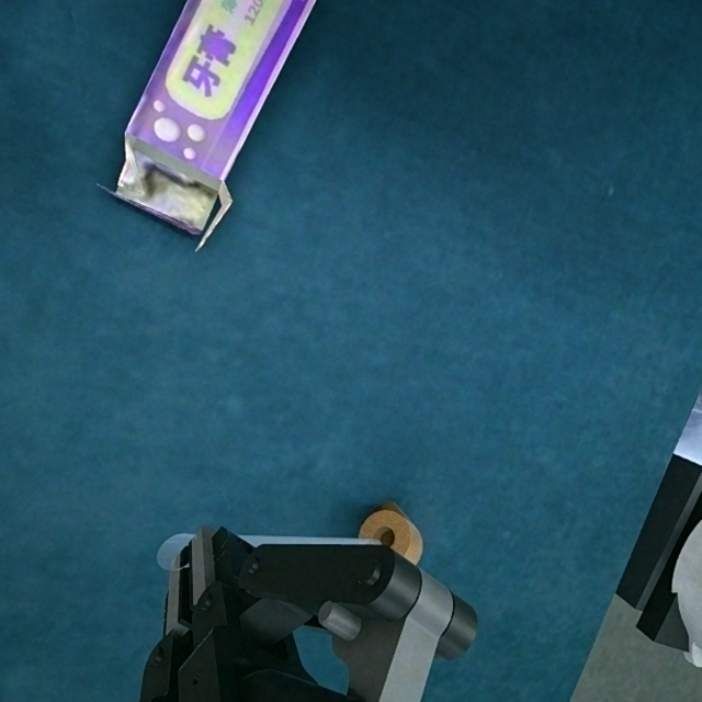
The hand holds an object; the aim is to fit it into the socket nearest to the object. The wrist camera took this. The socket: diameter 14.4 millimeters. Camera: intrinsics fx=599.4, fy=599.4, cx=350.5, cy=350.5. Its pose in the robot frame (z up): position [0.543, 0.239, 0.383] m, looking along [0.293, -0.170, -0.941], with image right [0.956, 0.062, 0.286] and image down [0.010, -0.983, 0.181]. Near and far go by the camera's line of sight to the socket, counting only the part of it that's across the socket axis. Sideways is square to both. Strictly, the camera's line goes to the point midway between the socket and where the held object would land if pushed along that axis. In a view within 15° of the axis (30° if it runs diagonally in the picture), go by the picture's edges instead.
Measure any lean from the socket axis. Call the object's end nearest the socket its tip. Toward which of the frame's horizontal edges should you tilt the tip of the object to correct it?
Toward the bottom edge

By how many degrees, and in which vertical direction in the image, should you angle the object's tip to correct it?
10° down

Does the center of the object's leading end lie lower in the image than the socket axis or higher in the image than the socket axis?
lower

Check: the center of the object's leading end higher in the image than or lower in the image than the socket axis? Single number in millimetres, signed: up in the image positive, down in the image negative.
-8.5

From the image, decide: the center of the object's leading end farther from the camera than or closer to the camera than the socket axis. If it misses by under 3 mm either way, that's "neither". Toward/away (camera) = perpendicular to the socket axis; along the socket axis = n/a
closer

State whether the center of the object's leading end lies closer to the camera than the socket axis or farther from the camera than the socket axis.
closer

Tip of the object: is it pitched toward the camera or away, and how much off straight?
Away, 5°

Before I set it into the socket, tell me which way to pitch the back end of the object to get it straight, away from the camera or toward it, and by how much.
Away from the camera by 5°

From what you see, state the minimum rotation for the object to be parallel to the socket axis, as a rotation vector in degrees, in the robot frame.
[-8, -3, -6]

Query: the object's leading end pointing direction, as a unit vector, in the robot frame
[0.62, -0.41, -0.67]

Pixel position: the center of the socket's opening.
[384, 537]

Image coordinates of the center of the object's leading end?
[373, 548]

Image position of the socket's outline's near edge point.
[393, 543]

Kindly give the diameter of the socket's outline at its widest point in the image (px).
24

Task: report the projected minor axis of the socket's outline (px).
21

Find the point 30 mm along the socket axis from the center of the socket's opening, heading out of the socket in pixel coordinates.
[367, 527]

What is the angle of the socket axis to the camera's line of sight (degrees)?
22

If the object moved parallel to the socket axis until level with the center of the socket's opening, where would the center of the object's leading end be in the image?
[391, 558]

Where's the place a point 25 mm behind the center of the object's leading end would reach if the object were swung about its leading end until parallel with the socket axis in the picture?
[358, 539]

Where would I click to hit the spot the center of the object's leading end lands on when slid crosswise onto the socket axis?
[366, 526]
